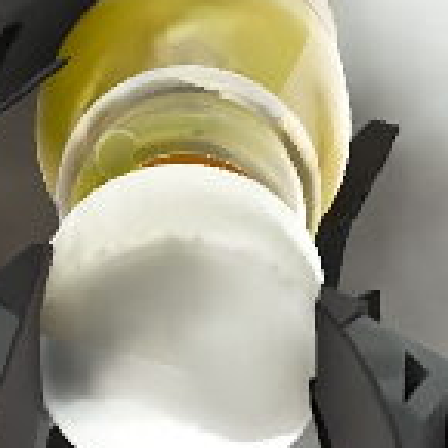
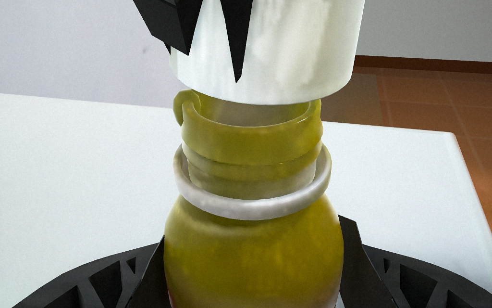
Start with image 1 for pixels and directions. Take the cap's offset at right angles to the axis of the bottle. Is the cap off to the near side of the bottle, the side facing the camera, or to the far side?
far
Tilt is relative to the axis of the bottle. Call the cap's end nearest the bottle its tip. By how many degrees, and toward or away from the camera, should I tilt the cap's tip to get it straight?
3.4 degrees, away from the camera.
